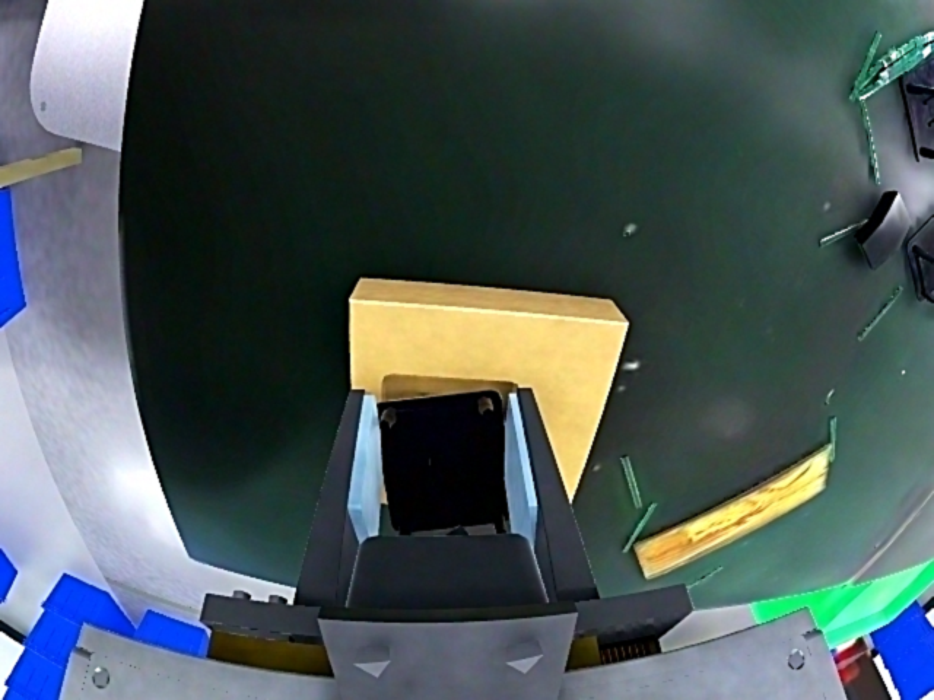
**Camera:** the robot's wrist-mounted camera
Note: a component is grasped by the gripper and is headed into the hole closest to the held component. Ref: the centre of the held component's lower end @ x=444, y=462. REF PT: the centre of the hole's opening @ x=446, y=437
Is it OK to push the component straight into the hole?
No. Tilt the component's tail end 25° farther from the camera, pivoting on its leading end. Turn it 11° clockwise, as seen from its tail end. Shift the component 1.8 mm closer to the camera. Then push it straight in.
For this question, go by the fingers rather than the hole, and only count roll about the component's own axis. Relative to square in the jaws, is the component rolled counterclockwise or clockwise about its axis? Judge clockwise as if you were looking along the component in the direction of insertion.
counterclockwise
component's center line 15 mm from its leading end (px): x=444, y=479
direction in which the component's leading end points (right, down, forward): [-0.04, -0.07, 1.00]
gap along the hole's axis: 10.6 mm
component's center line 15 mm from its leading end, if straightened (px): x=443, y=497
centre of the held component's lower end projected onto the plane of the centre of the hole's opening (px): x=444, y=441
